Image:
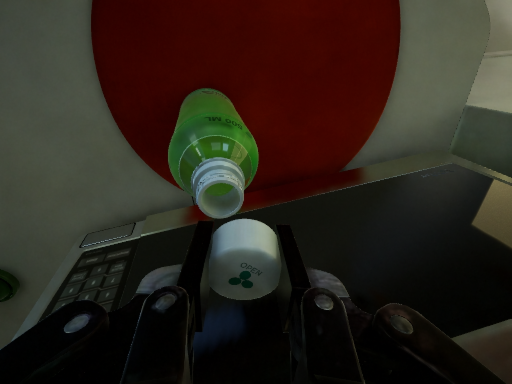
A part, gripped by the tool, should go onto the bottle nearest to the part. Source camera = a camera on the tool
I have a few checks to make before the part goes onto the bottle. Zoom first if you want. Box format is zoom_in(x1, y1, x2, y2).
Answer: zoom_in(150, 150, 330, 330)
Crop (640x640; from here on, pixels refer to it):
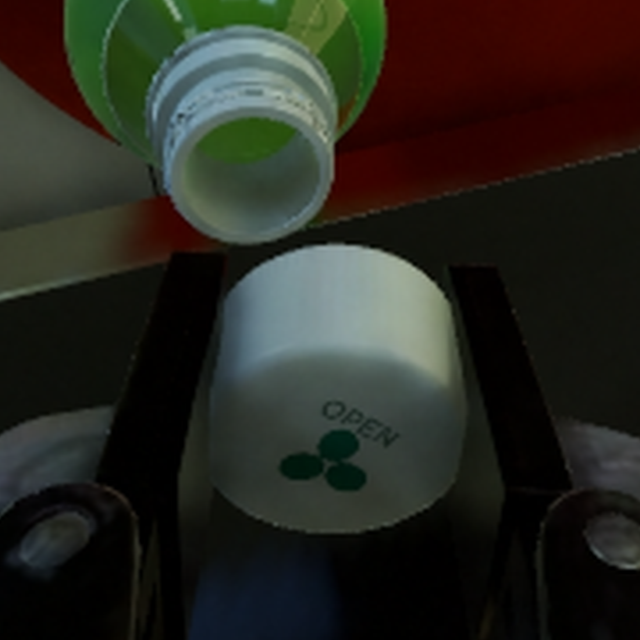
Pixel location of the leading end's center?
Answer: [336, 337]
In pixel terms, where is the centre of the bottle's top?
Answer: [252, 178]
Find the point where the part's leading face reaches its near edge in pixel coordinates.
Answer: [319, 239]
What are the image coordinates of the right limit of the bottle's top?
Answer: [333, 162]
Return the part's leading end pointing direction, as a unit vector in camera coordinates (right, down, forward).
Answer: [-0.03, -0.50, 0.87]
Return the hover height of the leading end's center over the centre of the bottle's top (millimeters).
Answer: 31.8 mm
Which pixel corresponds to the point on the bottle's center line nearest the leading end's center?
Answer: [273, 317]
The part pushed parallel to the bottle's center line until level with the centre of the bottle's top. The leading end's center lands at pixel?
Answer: [302, 197]
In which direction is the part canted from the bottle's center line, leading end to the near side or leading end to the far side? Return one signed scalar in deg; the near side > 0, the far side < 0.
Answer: -1.6
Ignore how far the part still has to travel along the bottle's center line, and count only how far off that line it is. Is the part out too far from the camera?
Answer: Yes
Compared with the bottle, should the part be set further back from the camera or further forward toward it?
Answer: Further forward
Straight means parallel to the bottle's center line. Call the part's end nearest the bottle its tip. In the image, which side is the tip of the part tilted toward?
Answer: Right
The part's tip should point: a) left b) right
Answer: a
